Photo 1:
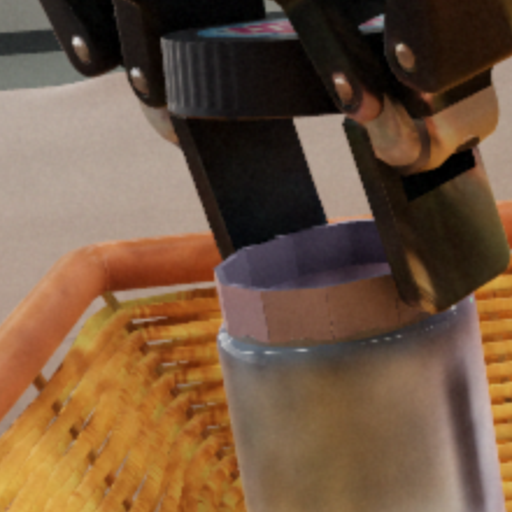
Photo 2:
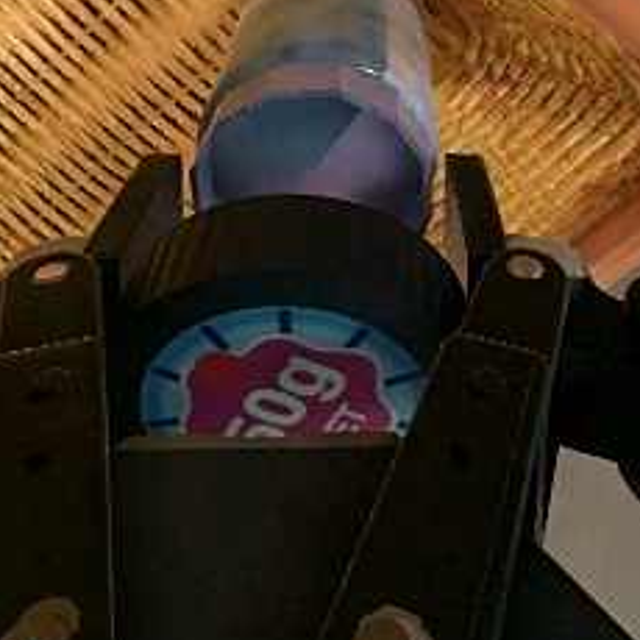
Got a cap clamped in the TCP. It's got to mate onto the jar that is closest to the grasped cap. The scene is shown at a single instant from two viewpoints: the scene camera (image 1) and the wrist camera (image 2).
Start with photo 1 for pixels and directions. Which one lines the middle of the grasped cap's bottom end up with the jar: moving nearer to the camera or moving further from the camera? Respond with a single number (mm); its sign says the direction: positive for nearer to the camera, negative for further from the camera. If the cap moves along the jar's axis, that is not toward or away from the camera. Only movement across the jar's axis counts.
+1

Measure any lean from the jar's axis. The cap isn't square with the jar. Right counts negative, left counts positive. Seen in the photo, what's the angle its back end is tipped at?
-3.8°

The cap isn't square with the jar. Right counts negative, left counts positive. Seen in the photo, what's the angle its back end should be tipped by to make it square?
3.8°

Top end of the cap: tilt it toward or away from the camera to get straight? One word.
toward
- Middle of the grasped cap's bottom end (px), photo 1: [314, 98]
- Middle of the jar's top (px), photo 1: [337, 250]
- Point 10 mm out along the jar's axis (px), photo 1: [329, 200]
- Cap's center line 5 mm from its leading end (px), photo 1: [312, 71]
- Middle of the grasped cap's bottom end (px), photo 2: [296, 326]
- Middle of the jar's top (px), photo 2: [312, 196]
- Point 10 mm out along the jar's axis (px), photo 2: [307, 233]
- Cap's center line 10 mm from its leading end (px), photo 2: [289, 388]
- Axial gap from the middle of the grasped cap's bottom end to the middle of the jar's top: 30 mm
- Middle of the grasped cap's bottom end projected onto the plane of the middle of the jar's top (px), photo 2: [314, 199]
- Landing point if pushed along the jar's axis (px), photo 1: [338, 249]
